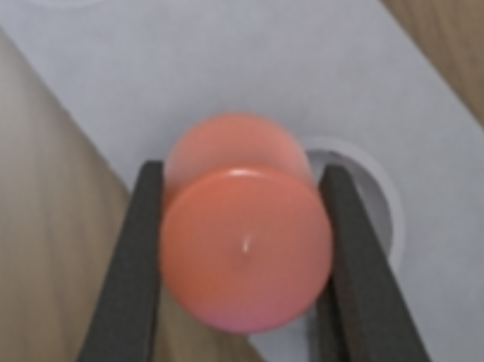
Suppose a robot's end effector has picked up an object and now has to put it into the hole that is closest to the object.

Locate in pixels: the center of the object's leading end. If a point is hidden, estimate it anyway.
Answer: (237, 185)

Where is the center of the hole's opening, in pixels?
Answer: (317, 231)

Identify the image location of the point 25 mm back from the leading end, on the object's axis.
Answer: (245, 251)

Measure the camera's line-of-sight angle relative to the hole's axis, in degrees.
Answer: 22 degrees

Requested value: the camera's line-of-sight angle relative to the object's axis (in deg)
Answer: 22 degrees

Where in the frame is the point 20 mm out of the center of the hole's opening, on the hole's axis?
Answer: (358, 256)

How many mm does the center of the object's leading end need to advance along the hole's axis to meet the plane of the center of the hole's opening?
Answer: 5.4 mm

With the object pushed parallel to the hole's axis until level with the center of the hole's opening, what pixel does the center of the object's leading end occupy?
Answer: (230, 180)

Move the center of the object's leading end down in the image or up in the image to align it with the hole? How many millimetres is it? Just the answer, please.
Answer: down, 9.7 mm

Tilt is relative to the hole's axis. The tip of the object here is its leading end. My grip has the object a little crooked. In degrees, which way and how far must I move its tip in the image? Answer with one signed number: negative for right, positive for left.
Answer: 10°

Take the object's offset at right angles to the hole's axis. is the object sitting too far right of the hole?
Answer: no

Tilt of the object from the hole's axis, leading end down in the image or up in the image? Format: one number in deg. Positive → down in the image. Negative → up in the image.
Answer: -14

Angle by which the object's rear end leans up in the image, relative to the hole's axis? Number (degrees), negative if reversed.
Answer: -14
